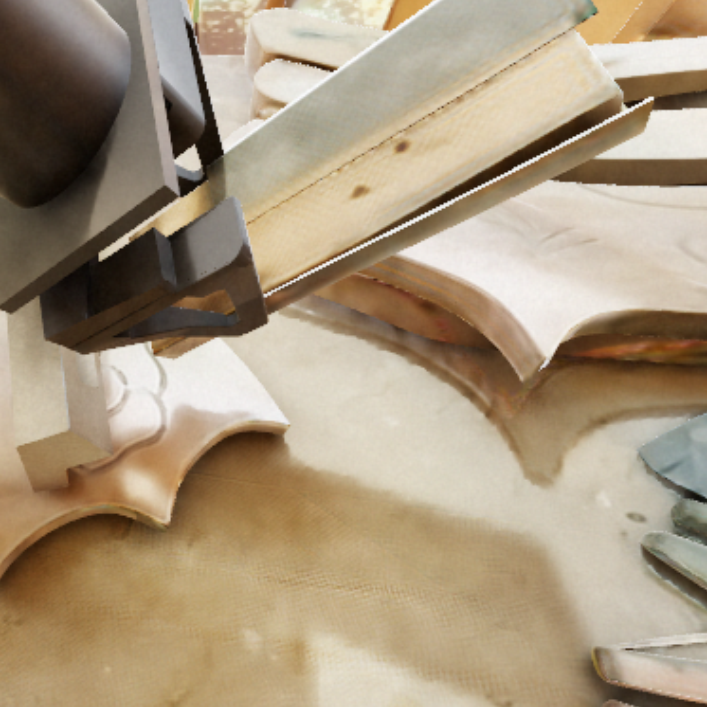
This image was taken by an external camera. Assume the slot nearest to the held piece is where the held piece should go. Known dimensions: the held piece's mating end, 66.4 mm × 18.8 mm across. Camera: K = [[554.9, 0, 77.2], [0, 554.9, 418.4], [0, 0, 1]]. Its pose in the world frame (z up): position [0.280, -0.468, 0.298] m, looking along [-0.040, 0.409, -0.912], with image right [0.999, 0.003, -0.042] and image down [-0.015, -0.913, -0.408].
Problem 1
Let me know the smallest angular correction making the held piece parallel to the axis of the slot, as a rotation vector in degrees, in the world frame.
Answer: [-2, 15, 0]
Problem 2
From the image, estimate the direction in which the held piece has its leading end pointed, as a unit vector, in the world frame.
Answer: [-0.74, -0.07, -0.67]
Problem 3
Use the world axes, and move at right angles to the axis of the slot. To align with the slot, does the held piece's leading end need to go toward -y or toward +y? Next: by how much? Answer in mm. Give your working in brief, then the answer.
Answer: Move toward the bottom of the picture ≈ 0.2 mm, along [0.35, -0.77, -0.53]
Move further from the camera ≈ -0.2 mm, along [0.30, 0.63, -0.72]
y: 0.2 × -0.77 + -0.2 × 0.63 = -0.3 mm
So: 0.3 mm -y
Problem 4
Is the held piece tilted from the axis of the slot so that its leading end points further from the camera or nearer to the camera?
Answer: further
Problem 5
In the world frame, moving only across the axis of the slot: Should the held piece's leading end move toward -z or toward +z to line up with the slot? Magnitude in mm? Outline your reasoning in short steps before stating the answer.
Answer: Move toward the bottom of the picture ≈ 0.2 mm, along [0.35, -0.77, -0.53]
Move further from the camera ≈ -0.2 mm, along [0.30, 0.63, -0.72]
z: 0.2 × -0.53 + -0.2 × -0.72 = 0.0 mm
So: 0.0 mm
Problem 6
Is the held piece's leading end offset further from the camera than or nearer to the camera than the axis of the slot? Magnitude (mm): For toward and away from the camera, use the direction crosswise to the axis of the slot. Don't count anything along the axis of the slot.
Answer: Unclear from this view: somewhere between 2.0 mm nearer and 9.0 mm further. A closer look or another angle would help.
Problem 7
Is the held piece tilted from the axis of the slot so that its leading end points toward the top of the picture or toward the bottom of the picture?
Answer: down
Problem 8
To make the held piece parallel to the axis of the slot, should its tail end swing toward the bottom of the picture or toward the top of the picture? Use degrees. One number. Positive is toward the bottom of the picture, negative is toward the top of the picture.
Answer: +9
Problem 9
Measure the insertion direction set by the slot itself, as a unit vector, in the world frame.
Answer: [-0.89, -0.09, -0.45]
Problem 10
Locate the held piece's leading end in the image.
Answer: (150, 297)
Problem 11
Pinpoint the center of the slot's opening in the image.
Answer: (81, 325)
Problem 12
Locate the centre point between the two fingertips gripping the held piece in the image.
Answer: (234, 256)
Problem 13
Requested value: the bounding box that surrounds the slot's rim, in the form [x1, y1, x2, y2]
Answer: [64, 267, 98, 387]
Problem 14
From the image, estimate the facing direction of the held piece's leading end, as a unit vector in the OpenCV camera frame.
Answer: [-0.71, 0.35, 0.61]
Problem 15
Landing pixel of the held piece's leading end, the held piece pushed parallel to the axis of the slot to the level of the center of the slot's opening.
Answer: (81, 325)
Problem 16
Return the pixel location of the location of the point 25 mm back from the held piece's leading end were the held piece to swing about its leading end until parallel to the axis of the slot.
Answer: (203, 276)
